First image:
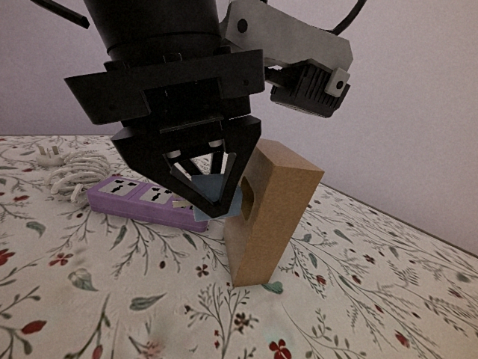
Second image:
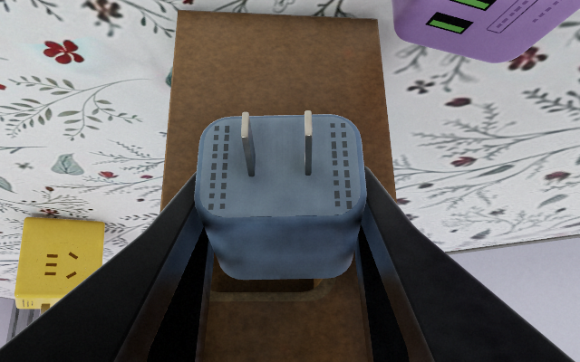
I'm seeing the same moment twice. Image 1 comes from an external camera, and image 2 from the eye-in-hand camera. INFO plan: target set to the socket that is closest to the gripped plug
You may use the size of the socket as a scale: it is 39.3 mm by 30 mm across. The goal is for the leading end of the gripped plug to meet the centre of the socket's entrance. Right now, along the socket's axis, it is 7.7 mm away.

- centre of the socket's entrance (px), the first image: (245, 197)
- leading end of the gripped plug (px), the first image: (235, 193)
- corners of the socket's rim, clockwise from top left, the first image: (243, 173), (255, 196), (246, 224), (237, 197)
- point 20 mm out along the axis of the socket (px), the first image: (223, 196)
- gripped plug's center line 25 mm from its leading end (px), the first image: (208, 195)
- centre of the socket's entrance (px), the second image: (260, 243)
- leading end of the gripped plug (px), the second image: (285, 233)
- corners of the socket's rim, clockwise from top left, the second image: (198, 196), (322, 198), (326, 292), (193, 292)
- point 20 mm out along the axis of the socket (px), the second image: (263, 222)
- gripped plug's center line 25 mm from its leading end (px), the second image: (282, 193)
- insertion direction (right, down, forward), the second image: [-0.08, 0.39, 0.92]
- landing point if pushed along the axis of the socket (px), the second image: (283, 240)
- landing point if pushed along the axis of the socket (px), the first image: (243, 193)
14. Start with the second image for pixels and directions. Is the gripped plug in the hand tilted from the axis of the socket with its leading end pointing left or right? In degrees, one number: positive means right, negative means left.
7
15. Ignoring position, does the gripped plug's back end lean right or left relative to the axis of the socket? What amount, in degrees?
7° left
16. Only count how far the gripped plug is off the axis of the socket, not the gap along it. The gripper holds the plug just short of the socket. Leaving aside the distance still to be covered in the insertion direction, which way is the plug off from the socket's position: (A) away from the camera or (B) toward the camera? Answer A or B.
A
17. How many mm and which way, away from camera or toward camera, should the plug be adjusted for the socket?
2.1 mm toward the camera.
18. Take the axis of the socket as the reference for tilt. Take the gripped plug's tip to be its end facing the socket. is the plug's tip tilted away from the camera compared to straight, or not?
no
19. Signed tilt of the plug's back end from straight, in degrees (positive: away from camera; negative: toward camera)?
+5°
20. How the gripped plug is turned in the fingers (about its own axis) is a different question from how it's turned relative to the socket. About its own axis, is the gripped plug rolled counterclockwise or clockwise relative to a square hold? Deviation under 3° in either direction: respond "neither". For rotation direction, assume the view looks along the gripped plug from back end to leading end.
neither
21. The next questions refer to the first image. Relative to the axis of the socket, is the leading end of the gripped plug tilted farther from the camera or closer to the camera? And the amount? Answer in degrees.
1° farther
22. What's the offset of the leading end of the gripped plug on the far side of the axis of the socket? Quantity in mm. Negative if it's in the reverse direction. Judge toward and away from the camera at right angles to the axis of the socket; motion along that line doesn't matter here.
6.3
